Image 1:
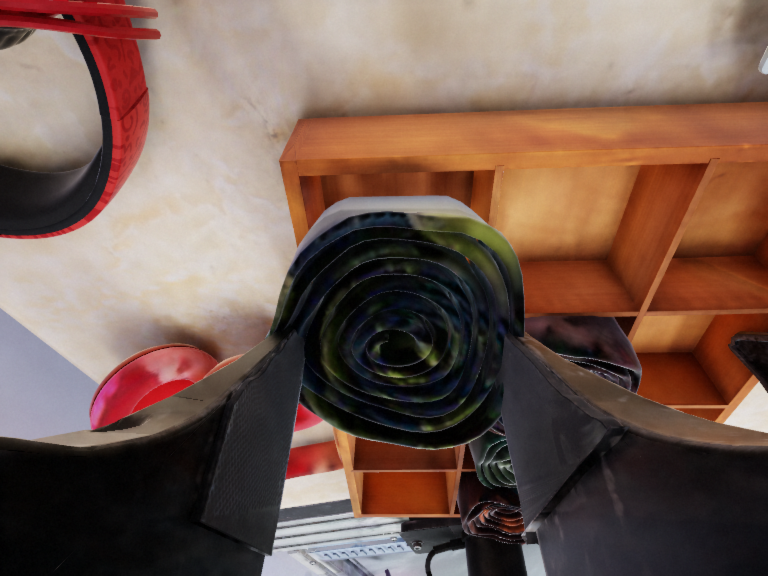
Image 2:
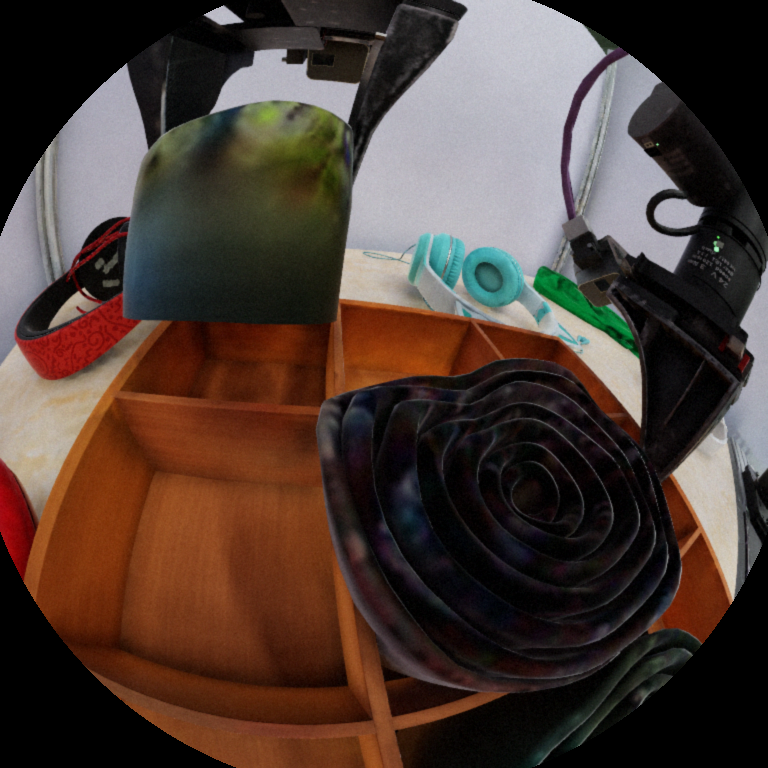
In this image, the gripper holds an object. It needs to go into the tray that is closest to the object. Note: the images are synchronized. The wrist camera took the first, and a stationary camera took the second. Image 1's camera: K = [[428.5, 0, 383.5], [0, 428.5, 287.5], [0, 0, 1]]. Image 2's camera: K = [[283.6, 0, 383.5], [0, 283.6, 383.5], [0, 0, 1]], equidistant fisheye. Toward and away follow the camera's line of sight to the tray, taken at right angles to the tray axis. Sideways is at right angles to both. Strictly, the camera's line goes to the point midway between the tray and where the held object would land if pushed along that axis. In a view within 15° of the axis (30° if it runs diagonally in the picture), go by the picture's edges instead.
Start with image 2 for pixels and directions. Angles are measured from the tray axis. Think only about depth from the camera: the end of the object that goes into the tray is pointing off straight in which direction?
Toward the camera
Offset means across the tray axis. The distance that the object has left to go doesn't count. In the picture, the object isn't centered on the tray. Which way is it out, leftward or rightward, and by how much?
Leftward, 2.2 mm
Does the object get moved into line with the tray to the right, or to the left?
right
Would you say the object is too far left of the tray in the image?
Yes
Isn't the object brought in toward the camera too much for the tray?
Yes
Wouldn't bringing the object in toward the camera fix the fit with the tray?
No
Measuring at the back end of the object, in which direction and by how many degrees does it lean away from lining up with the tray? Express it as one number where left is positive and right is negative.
-6°
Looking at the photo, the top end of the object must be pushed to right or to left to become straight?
left
